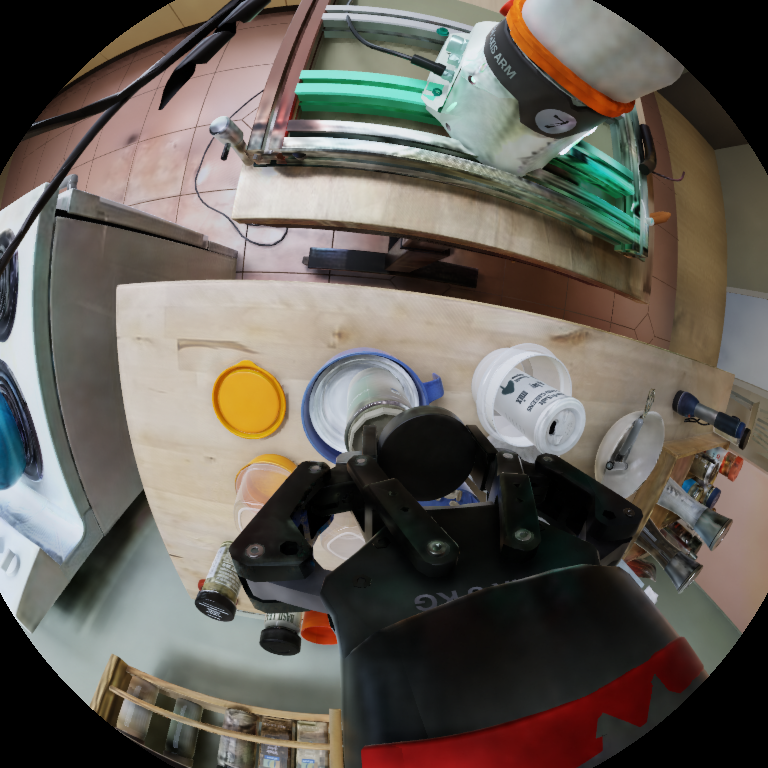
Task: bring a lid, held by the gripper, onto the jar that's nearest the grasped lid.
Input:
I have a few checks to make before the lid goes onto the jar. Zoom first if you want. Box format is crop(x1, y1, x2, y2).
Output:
crop(290, 310, 550, 570)
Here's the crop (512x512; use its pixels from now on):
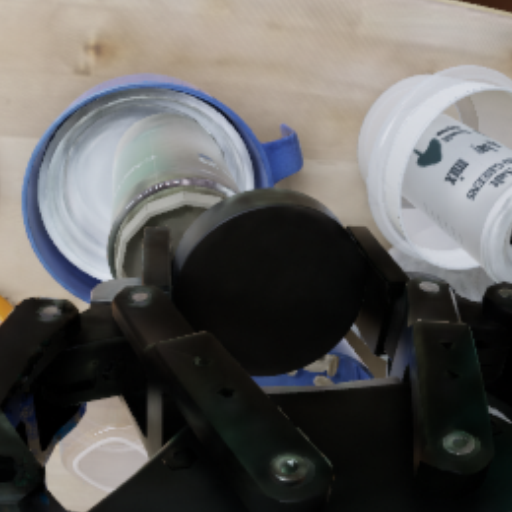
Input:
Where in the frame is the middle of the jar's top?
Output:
[189, 268]
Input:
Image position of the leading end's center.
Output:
[263, 276]
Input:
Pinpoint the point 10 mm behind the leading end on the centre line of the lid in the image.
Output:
[271, 293]
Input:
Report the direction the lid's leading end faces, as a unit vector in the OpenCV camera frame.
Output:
[-0.06, -0.23, 0.97]
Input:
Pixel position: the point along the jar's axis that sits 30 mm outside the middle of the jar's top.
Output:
[202, 323]
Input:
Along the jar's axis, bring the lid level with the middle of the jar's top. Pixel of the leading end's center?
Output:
[249, 243]
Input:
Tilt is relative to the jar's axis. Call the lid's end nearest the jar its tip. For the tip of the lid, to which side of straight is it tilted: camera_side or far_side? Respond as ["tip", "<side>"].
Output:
["tip", "far_side"]
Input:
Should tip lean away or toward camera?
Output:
toward
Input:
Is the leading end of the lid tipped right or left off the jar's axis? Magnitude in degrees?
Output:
right, 1 deg
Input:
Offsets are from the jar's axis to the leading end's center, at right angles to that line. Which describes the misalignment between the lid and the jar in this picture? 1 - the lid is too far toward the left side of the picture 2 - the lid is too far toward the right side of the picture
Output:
2
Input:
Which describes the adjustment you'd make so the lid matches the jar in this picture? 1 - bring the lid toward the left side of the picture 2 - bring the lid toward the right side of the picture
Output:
1
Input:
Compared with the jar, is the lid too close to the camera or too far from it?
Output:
Too close
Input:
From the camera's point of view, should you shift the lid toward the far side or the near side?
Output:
The far side
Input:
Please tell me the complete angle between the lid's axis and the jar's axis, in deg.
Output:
4 deg
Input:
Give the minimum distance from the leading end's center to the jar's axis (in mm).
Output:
19 mm
